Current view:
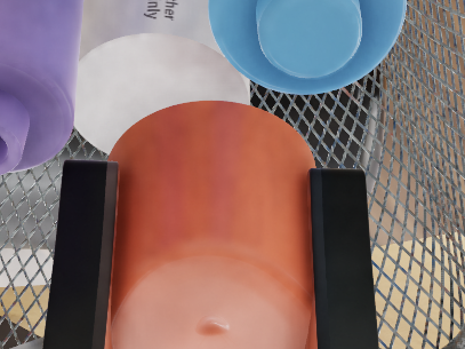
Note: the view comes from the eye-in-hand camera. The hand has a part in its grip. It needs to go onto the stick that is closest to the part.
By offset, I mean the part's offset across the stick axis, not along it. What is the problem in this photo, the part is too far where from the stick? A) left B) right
B
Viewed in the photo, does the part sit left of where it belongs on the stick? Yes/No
No
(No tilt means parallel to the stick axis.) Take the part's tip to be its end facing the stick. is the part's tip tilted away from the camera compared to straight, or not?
yes
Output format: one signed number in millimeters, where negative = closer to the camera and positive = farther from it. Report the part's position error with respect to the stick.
-0.7
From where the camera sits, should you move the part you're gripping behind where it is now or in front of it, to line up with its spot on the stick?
Behind
